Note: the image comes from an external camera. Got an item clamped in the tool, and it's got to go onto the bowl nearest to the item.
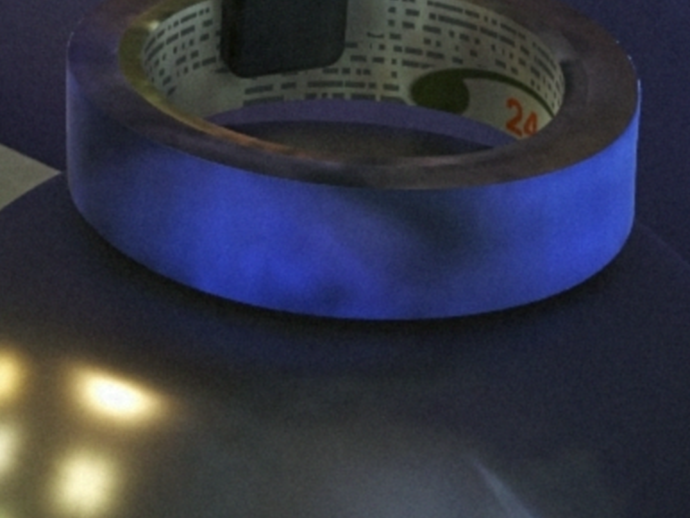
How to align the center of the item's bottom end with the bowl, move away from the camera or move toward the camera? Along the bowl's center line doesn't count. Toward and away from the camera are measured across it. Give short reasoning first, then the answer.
Leading end at [352, 186], bowl at [341, 229]
Gap along the axis ≈ 1.5 mm
Pushed straight on, it lands at [352, 194]
Its miss has a component of 35.3 px away from the camera
Scale that way ≈ 2.62 px/mm
Offset = 35.3 / 2.62 = 13.5 mm
Answer: Toward
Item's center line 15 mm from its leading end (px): [357, 106]
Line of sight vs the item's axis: 64 degrees
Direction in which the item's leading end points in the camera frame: [-0.06, 0.91, 0.41]
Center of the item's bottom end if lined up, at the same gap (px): [342, 221]
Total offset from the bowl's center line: 13.5 mm
